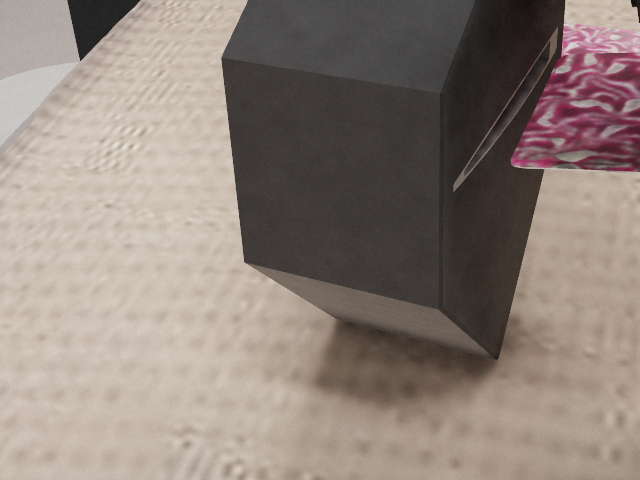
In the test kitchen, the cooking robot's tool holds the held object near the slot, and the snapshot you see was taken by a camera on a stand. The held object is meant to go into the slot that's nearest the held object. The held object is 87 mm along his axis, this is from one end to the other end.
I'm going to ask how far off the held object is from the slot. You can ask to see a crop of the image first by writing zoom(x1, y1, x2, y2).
zoom(360, 0, 640, 280)
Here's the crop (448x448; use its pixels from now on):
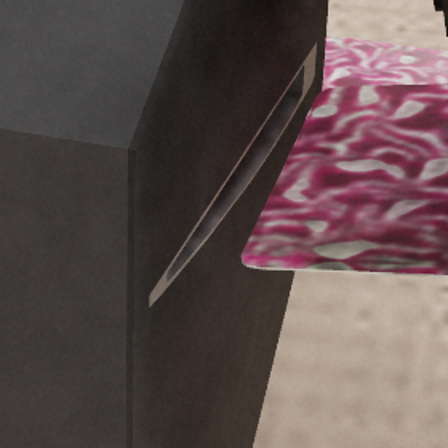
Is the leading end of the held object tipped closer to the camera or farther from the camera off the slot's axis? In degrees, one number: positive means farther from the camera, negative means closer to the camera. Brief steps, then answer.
Leading end at (281, 171)
20 mm back along its center line: (422, 174)
If it were straight, that would be at (419, 193)
The difference has a component of 0.5 px farther from the camera
At about 1.17 px/mm, that's 0.5 / 1.17 = 0.4 mm
Its back end leans asin(0.4 / 20) = 1° that way, so its leading end points closer to the camera
Answer: -1
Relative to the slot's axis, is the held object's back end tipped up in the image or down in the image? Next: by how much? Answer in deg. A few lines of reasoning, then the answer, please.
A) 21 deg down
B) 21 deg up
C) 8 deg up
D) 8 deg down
Leading end at (281, 171)
20 mm back along its center line: (422, 174)
If it were straight, that would be at (419, 193)
The difference has a component of 19.8 px up in the image
At about 7.21 px/mm, that's 19.8 / 7.21 = 2.7 mm
Its back end leans asin(2.7 / 20) = 8° that way, so its leading end points down in the image
Answer: C
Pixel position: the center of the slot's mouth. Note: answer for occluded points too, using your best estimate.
(240, 178)
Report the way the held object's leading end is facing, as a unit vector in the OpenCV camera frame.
[-0.92, -0.07, 0.38]
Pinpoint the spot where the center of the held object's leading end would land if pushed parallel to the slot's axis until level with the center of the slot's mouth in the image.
(241, 164)
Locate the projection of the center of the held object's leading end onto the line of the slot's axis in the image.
(280, 184)
